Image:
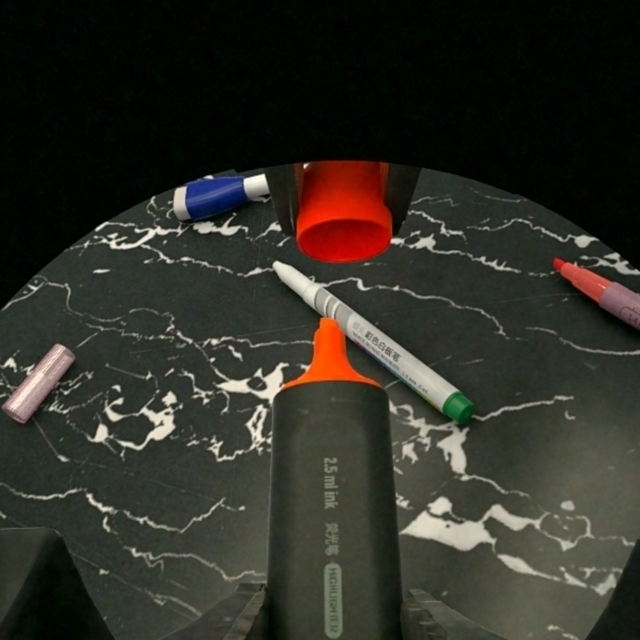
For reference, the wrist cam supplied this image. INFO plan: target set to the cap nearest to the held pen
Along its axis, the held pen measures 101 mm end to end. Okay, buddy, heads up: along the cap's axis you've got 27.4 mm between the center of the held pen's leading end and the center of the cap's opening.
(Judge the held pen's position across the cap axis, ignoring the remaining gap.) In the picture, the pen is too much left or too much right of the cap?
Too much left
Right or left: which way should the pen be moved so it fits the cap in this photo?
right
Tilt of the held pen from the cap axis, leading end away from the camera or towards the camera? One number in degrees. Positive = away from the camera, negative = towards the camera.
1
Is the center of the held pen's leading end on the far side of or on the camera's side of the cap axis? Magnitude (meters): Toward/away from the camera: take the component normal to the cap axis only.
0.002 m to the far side
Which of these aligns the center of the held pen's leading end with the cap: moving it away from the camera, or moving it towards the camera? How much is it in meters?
0.002 m towards
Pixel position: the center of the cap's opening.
(344, 240)
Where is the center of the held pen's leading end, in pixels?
(329, 317)
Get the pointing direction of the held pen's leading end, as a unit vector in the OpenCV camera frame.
[0.00, -0.73, 0.68]
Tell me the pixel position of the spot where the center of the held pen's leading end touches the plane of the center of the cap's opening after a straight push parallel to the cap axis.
(329, 246)
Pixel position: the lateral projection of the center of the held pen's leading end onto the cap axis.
(345, 312)
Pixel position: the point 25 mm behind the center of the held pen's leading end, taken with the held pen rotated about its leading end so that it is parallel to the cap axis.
(328, 395)
